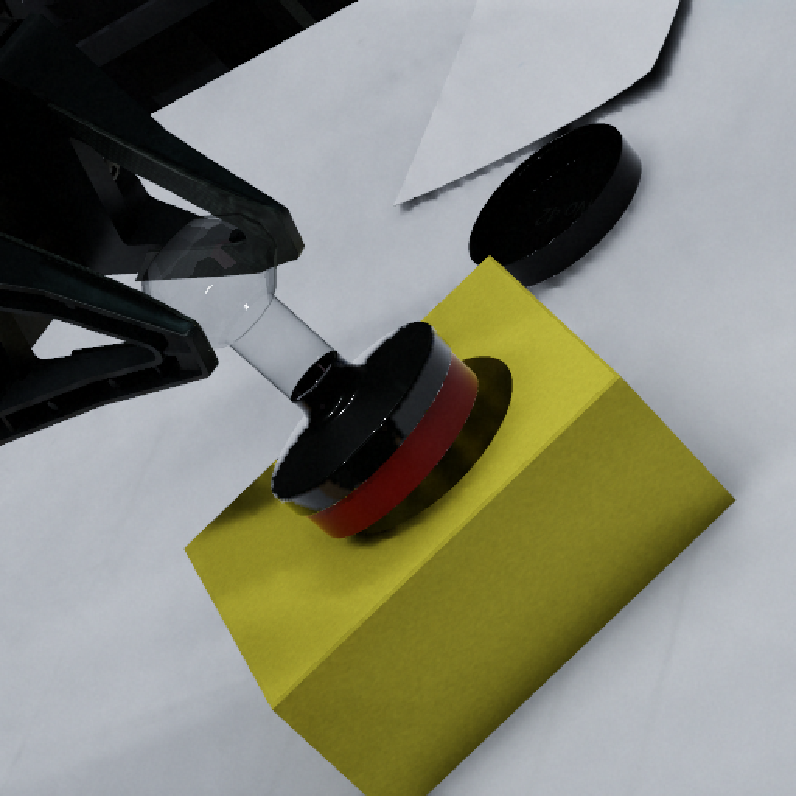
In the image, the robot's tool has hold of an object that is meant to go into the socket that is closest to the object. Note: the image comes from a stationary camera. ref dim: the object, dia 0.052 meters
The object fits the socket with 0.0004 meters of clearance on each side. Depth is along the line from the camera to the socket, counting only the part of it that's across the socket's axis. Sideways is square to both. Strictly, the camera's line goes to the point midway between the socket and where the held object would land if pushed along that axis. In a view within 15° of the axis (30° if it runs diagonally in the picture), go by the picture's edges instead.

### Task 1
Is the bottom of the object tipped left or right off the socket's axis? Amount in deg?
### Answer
3° right

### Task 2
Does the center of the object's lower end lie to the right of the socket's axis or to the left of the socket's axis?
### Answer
Left

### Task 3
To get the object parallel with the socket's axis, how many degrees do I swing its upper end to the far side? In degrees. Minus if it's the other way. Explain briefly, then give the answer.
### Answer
If it were straight, the object would be seen about 64° from end-on
It's seen about 72° from end-on
Its upper end leans 72 - 64 = 8° to the far side, so its bottom points to the near side
So: -8

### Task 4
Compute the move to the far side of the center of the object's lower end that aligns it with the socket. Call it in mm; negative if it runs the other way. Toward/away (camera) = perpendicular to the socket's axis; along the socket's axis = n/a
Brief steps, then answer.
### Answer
Bottom at (400, 453), socket at (422, 443)
Gap along the axis ≈ 5.1 mm
Pushed straight in, it lands at (414, 467)
Its miss has a component of 12.0 px to the near side
Scale that way ≈ 1.93 px/mm
Offset = 12.0 / 1.93 = 6.2 mm
So: 6.2
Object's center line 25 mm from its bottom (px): (321, 382)
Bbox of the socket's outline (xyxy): [334, 356, 512, 533]
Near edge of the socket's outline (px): (459, 480)
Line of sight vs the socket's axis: 64°
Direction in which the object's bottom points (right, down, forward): [0.71, 0.64, 0.29]
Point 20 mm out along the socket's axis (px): (366, 387)
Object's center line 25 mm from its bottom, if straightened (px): (329, 382)
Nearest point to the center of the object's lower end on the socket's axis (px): (408, 429)
